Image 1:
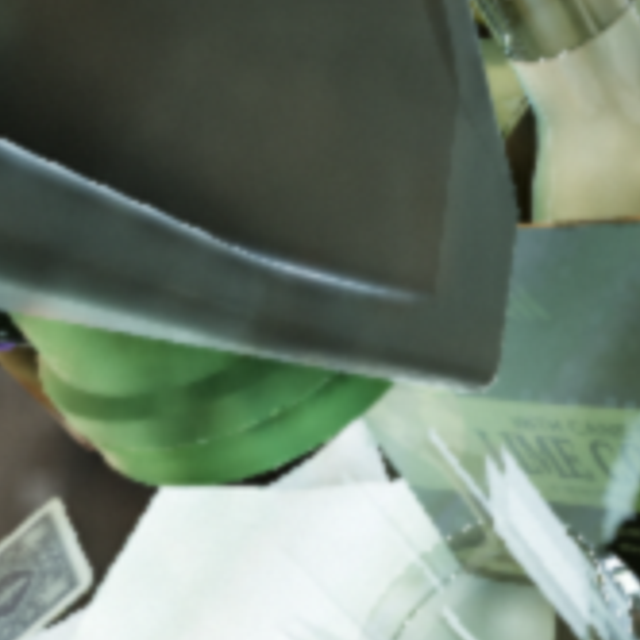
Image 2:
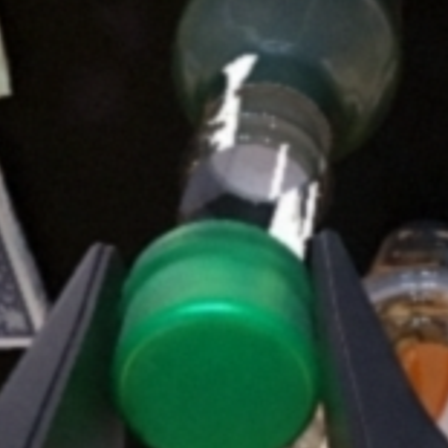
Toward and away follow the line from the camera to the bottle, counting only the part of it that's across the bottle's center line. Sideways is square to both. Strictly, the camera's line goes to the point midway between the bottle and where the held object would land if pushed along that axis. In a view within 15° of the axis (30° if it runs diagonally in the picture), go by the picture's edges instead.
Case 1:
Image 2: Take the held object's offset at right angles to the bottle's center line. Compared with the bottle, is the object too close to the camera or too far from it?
Too close

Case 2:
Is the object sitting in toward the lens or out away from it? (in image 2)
in

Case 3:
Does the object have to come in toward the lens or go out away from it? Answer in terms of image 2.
out

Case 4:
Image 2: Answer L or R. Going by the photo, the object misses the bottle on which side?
L

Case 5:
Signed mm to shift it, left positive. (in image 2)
-0.7 mm

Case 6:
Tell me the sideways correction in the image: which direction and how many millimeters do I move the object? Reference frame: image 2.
Right, 0.7 mm

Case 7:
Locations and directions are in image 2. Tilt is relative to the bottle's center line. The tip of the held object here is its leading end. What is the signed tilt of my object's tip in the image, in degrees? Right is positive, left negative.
-6°

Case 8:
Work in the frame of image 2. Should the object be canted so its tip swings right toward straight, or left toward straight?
Right

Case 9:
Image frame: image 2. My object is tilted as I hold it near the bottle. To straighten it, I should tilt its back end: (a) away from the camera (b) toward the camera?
a
